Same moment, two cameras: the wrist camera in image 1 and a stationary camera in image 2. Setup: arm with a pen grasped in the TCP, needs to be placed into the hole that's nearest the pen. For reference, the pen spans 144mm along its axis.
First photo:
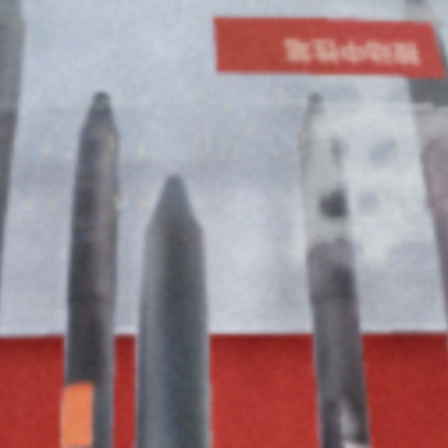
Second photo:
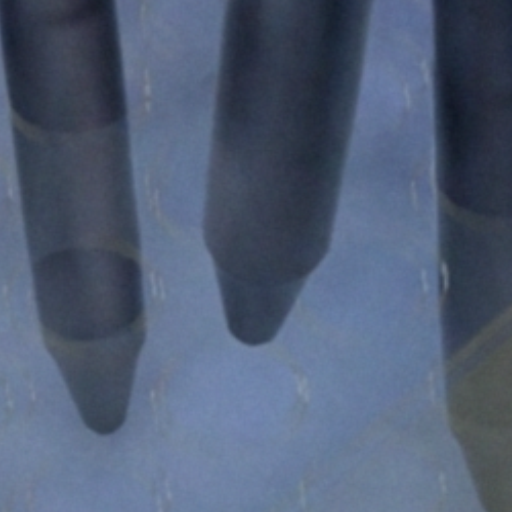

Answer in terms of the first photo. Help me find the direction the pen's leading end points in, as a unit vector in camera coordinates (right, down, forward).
[-0.01, -0.80, 0.59]

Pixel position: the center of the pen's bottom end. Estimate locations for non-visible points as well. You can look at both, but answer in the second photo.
(252, 334)

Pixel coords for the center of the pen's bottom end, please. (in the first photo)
(173, 179)

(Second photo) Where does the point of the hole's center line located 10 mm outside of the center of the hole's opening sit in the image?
(227, 312)

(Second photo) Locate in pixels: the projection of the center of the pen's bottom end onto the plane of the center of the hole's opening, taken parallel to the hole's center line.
(254, 406)

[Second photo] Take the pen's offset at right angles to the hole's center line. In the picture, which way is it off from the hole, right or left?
right

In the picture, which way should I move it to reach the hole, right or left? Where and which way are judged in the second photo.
left

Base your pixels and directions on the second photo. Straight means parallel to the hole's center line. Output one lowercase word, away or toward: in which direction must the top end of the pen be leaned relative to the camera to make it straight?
away

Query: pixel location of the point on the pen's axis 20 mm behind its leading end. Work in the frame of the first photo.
(173, 268)

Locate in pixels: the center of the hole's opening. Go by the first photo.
(174, 149)

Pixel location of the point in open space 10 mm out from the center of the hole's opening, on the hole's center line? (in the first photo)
(174, 192)

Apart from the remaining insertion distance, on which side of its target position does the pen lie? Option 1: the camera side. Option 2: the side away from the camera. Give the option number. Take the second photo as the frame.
1

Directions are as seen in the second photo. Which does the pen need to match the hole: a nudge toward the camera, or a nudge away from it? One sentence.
It needs a nudge away from the camera.

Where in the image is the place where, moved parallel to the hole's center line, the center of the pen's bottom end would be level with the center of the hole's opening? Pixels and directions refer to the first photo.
(173, 139)

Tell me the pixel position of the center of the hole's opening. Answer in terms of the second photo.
(229, 391)
